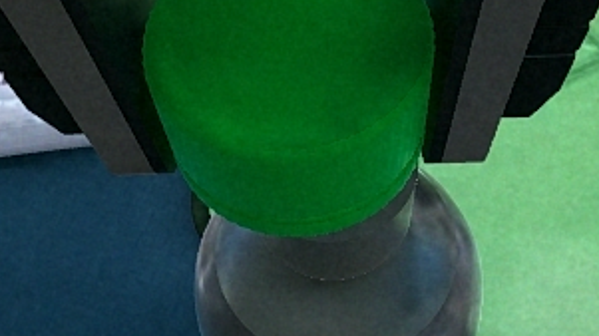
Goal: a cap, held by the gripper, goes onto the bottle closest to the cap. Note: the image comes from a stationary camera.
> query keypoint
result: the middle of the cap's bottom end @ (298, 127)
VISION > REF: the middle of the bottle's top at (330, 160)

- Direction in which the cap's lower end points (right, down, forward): [0.03, 0.43, 0.90]
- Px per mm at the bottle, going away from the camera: 6.0
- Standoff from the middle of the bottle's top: 14.6 mm
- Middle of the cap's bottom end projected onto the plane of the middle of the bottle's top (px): (306, 184)
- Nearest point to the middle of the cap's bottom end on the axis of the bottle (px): (326, 101)
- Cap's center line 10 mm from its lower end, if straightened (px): (291, 76)
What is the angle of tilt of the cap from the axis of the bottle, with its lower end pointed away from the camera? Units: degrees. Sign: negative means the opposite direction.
-0.9
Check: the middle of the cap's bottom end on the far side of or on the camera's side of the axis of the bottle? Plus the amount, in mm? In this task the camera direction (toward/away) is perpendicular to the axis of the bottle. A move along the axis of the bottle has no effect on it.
3.5 mm to the camera's side
